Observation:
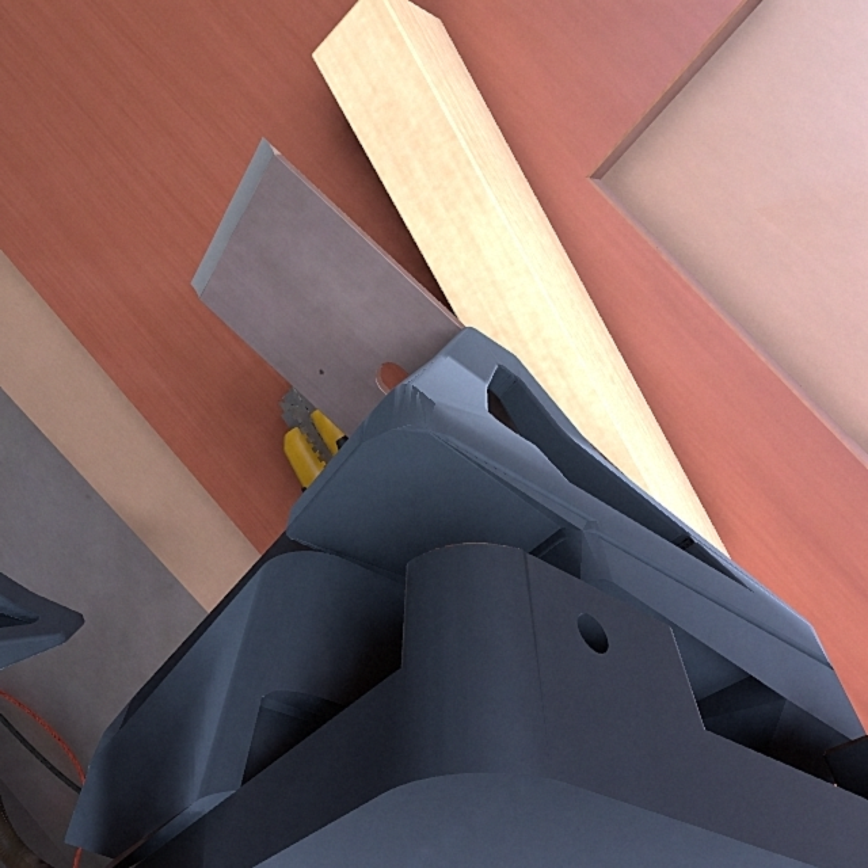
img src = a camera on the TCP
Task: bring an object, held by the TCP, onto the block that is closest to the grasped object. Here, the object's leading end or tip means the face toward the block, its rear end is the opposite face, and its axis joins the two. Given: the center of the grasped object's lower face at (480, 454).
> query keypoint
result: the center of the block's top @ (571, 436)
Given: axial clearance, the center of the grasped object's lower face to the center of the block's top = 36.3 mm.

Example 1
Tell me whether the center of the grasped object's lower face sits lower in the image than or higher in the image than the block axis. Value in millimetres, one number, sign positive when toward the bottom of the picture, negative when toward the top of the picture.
-5.5

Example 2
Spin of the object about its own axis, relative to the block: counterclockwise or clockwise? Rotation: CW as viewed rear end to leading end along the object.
counterclockwise

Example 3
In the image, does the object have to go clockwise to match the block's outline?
Yes.

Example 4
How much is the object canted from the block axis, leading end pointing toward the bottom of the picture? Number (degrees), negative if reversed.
-4

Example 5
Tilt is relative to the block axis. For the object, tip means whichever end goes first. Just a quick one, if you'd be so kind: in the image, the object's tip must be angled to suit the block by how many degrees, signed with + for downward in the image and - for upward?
+4°
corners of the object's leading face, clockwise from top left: (263, 136), (815, 652), (664, 722), (190, 283)
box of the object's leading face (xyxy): [190, 136, 815, 722]
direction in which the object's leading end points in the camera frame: [0.35, -0.39, 0.85]
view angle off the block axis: 24°
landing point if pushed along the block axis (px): (528, 411)
